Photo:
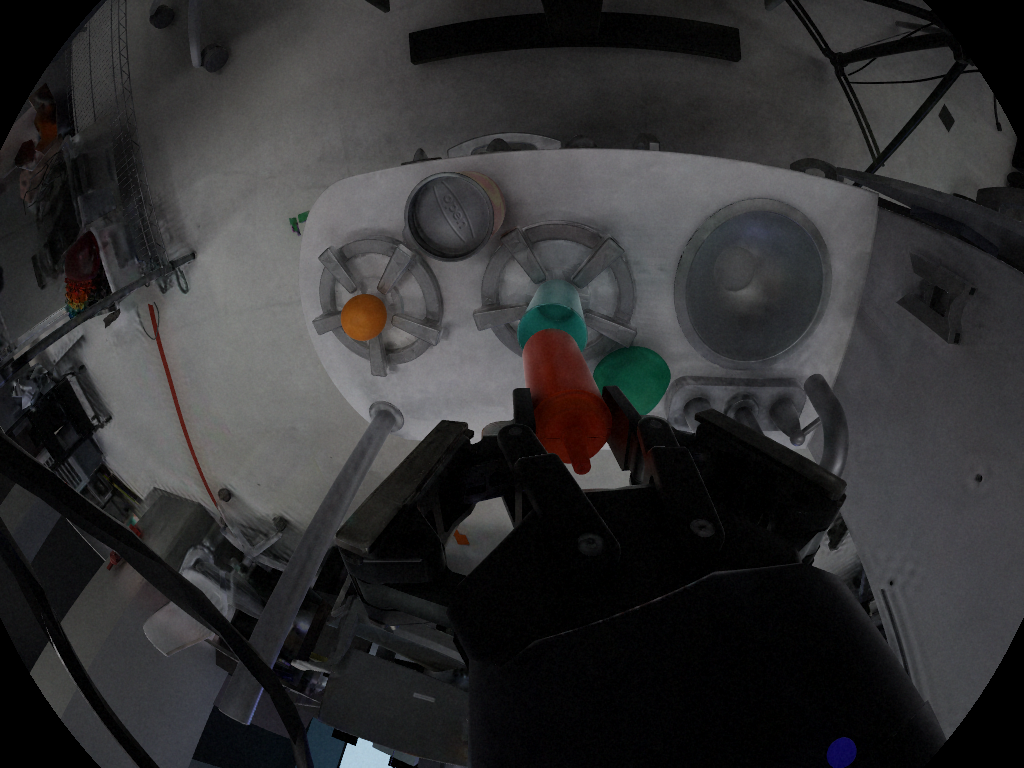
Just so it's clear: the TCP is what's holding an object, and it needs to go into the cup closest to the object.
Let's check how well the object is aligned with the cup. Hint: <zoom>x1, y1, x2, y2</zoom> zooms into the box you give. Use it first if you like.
<zoom>430, 240, 710, 520</zoom>
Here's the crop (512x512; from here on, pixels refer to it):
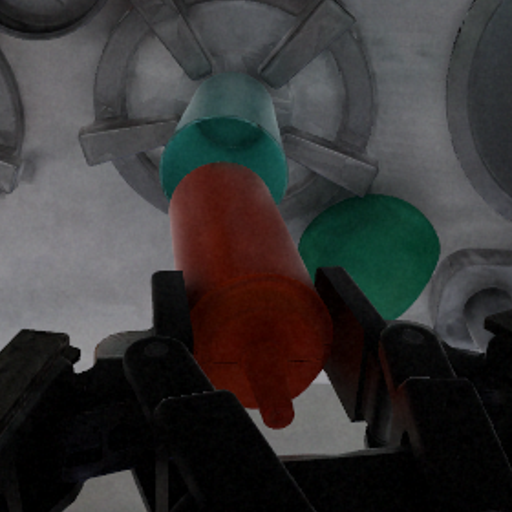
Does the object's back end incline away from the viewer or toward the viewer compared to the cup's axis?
toward
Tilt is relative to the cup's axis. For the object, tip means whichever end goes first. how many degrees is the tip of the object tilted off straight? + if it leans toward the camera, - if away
-10°
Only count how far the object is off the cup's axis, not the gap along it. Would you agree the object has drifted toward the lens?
Yes
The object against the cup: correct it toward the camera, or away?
away
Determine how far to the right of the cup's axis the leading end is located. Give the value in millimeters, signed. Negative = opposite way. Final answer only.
0.8
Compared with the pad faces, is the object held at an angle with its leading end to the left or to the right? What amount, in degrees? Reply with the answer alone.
2° right
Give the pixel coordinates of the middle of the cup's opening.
[223, 175]
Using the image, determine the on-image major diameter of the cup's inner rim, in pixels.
123
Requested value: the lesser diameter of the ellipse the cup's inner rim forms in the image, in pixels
109
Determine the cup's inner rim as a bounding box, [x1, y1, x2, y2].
[162, 117, 285, 228]
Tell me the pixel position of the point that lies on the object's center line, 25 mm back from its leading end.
[229, 240]
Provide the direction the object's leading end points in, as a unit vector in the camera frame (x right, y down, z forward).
[-0.01, -0.42, 0.91]
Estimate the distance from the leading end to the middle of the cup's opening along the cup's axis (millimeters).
30.9
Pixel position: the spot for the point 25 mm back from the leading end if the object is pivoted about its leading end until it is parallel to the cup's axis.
[215, 250]
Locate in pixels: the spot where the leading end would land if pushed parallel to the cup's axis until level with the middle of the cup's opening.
[226, 170]
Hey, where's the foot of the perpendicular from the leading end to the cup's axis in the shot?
[217, 216]
